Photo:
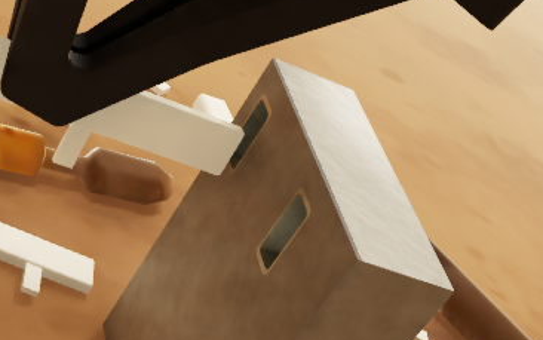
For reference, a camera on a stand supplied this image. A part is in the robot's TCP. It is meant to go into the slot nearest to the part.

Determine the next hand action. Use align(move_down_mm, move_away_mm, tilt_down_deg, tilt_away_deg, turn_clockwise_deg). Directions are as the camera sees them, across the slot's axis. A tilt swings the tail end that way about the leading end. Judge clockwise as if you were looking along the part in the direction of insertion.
align(-4.7, 2.5, 0, -1, 2)

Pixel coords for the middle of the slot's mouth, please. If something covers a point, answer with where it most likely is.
[247, 134]

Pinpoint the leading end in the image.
[231, 152]

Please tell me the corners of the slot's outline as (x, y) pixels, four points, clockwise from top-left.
[262, 97], [269, 116], [233, 171], [226, 151]

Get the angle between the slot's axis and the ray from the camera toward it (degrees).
63.8°

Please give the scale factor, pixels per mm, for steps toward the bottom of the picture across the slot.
4.7

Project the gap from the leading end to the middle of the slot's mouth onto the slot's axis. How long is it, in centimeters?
0.34 cm

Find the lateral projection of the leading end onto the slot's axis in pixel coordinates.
[234, 129]

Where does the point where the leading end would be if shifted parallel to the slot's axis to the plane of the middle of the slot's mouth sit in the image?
[244, 157]

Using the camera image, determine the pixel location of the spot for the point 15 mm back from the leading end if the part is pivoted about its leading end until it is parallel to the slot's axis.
[169, 129]
